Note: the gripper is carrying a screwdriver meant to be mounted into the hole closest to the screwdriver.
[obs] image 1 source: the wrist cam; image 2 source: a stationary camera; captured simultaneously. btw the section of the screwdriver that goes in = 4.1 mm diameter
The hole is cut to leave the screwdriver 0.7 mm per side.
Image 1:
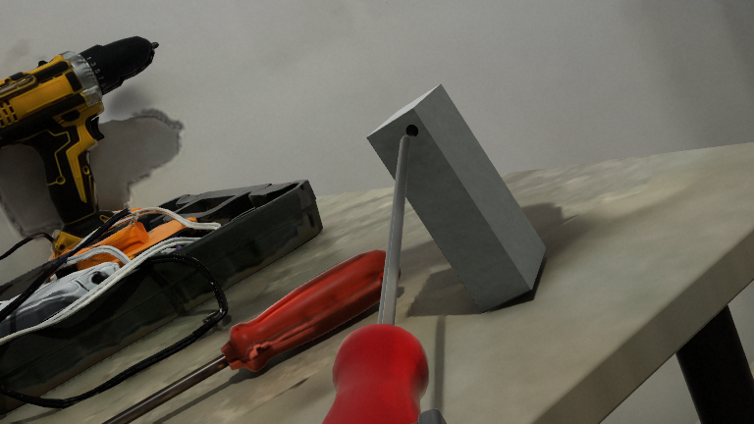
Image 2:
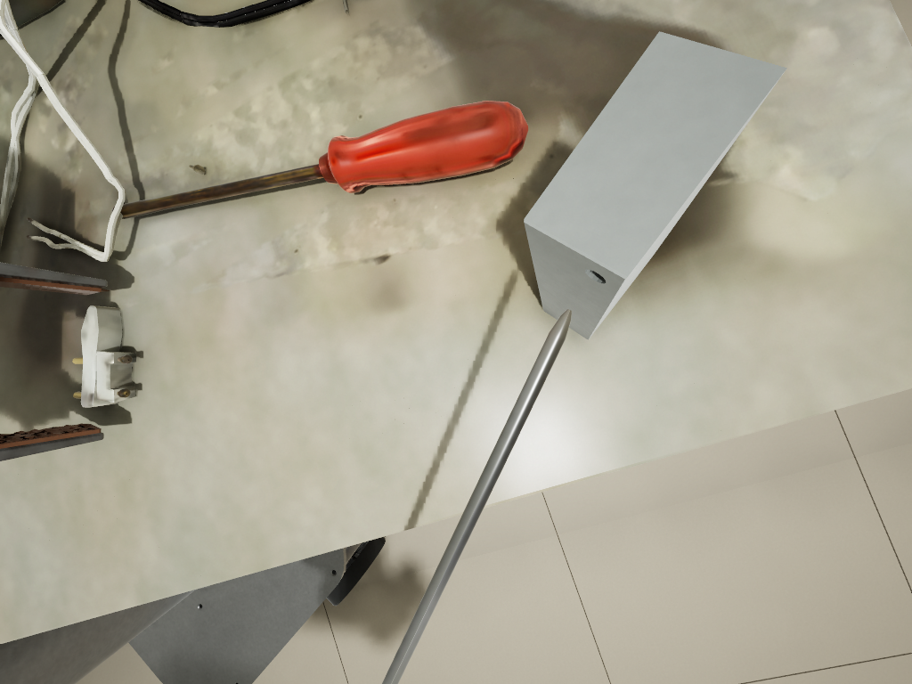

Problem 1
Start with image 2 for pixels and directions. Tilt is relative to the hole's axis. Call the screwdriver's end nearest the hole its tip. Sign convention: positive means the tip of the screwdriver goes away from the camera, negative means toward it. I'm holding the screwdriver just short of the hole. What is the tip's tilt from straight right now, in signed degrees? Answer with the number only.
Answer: -8
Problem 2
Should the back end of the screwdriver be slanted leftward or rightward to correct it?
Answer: It should be slanted leftward.
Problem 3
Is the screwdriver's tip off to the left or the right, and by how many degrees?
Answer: The left, 11°
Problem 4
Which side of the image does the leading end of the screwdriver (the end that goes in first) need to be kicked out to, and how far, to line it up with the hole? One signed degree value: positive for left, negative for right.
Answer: -11°
